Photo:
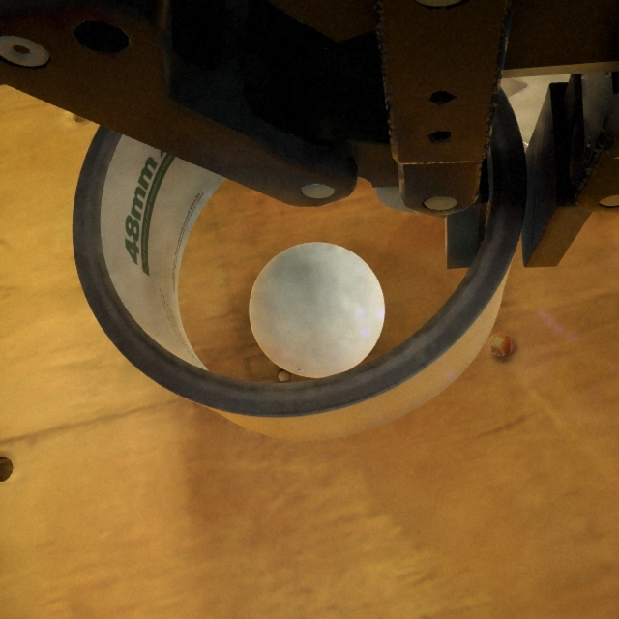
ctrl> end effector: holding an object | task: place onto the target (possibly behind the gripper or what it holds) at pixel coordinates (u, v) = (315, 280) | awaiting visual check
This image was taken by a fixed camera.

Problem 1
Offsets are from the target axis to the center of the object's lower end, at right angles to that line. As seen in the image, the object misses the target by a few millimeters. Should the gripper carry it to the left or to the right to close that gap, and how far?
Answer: To the left, 2 mm

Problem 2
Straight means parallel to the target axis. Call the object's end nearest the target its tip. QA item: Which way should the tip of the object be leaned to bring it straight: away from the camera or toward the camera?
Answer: The tip should be leaned 8° toward the camera.

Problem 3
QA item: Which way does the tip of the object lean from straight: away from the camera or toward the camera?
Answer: The tip leans 8° away from the camera.

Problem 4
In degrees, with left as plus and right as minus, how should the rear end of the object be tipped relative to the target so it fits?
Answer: -8°
